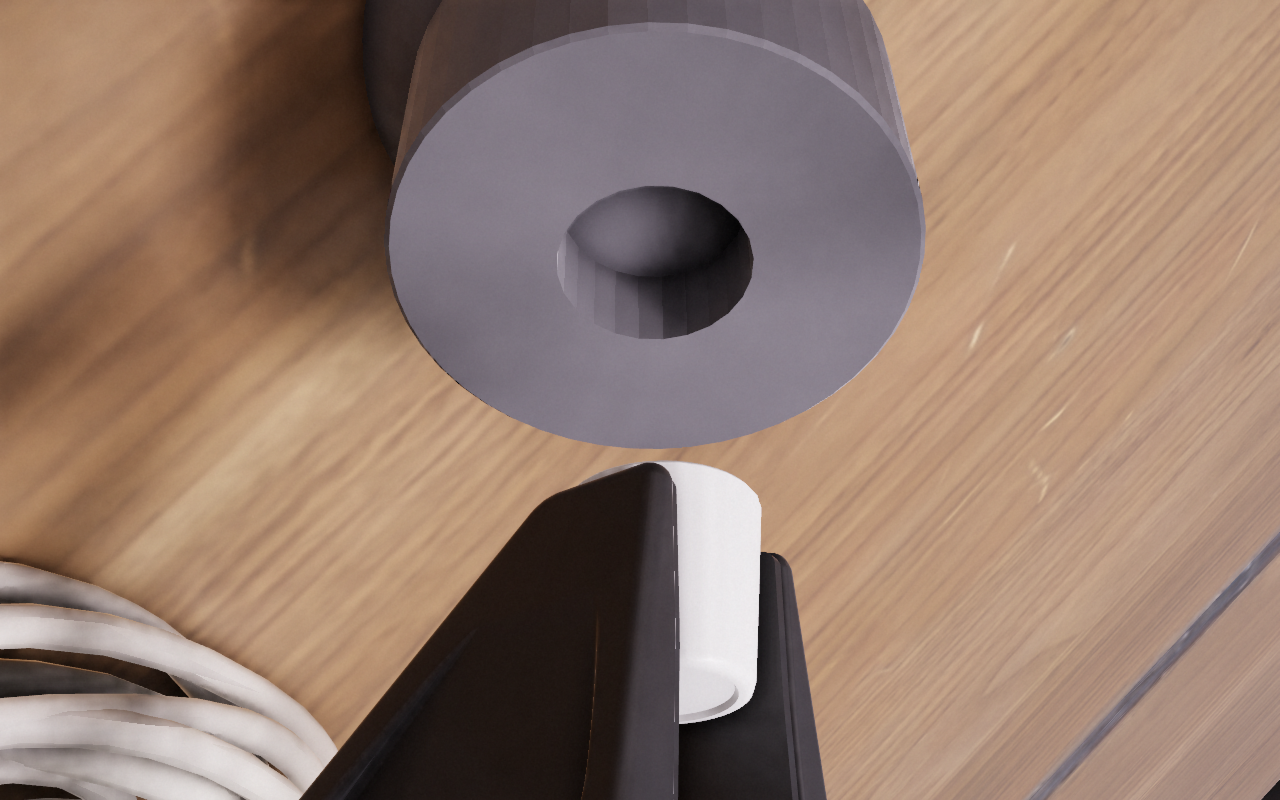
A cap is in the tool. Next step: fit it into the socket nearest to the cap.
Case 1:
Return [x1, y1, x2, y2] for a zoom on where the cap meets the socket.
[340, 50, 1070, 780]
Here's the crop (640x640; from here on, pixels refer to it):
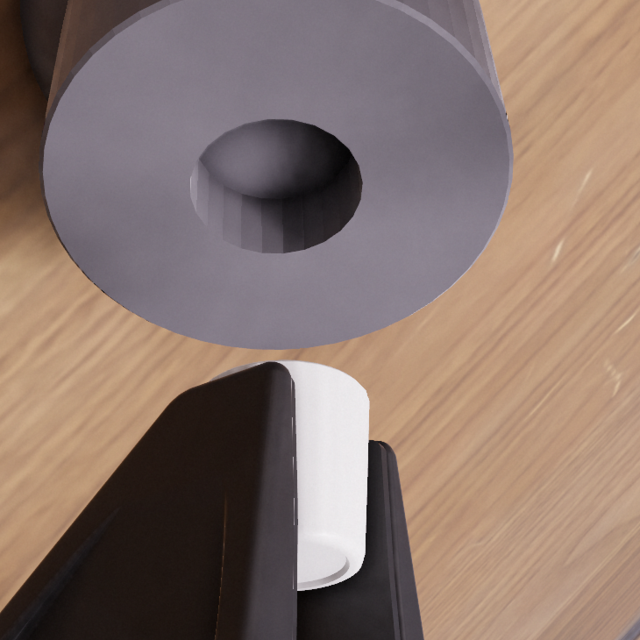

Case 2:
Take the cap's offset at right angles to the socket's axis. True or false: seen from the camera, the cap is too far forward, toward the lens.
False

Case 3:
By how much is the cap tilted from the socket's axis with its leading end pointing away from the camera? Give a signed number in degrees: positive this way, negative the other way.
-13

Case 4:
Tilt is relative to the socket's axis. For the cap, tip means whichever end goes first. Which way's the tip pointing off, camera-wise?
Toward the camera.

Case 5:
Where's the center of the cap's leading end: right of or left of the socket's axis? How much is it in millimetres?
0 mm
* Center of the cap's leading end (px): (281, 401)
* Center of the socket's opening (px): (276, 189)
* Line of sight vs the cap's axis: 62°
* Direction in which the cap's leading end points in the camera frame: [-0.01, -0.84, 0.54]
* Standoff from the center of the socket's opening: 31 mm
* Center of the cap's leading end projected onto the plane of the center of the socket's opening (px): (277, 200)
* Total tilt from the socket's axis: 13°
